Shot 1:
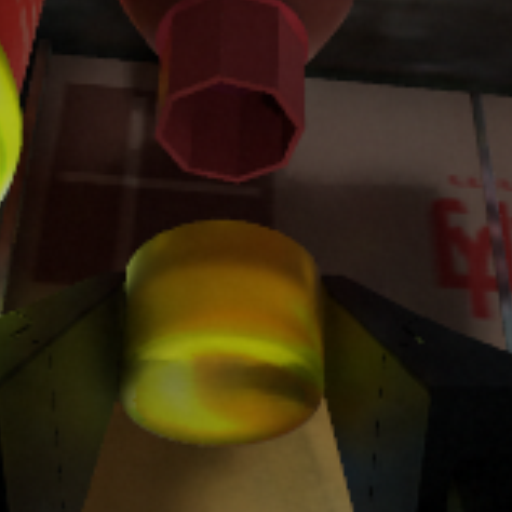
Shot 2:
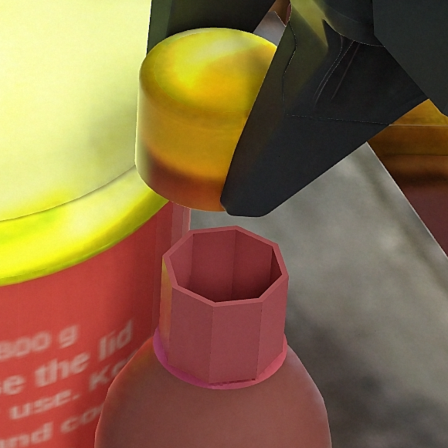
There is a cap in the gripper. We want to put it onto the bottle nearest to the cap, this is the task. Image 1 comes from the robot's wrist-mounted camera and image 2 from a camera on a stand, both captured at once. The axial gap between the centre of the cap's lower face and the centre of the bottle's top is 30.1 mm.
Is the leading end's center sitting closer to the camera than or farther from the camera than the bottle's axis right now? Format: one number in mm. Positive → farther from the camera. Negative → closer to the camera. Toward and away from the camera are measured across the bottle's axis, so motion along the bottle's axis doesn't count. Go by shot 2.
-2
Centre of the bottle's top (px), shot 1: (229, 132)
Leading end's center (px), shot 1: (224, 273)
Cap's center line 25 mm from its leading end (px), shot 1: (220, 395)
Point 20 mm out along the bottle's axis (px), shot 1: (225, 212)
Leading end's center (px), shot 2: (212, 167)
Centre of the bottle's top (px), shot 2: (225, 265)
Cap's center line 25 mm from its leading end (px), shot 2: (218, 76)
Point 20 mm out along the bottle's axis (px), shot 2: (230, 196)
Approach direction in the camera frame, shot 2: [-0.04, 0.75, 0.66]
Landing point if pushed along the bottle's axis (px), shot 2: (205, 271)
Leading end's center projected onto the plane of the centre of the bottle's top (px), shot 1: (229, 150)
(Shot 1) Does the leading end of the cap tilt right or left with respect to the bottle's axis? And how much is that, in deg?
Left, 1°
